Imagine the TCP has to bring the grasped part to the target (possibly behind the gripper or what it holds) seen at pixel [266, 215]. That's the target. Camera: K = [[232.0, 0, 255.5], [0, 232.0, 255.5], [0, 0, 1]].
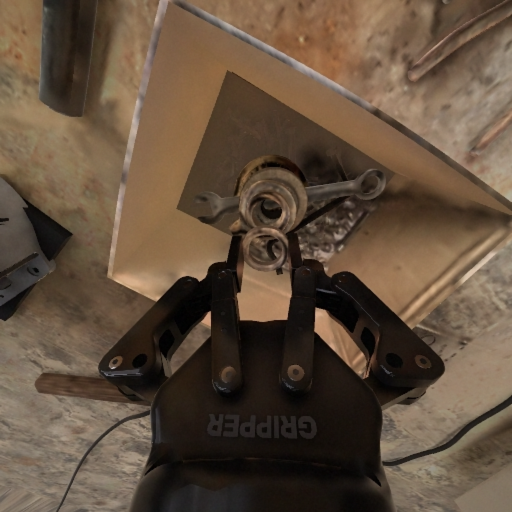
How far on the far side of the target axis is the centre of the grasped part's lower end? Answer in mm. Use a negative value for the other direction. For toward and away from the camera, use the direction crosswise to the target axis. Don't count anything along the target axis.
19.1

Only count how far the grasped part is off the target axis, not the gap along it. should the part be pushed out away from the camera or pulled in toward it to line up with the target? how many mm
pulled in toward the camera, 19.1 mm

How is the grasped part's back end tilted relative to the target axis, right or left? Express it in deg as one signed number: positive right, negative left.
0

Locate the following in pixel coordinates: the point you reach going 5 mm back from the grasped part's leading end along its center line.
(265, 250)

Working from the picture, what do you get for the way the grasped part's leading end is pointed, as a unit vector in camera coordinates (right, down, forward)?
[0.05, -0.48, 0.88]

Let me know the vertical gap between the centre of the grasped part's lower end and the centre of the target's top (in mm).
16.1

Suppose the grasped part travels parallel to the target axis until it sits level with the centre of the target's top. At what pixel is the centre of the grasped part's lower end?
(265, 238)

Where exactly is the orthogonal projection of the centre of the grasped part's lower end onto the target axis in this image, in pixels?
(266, 223)
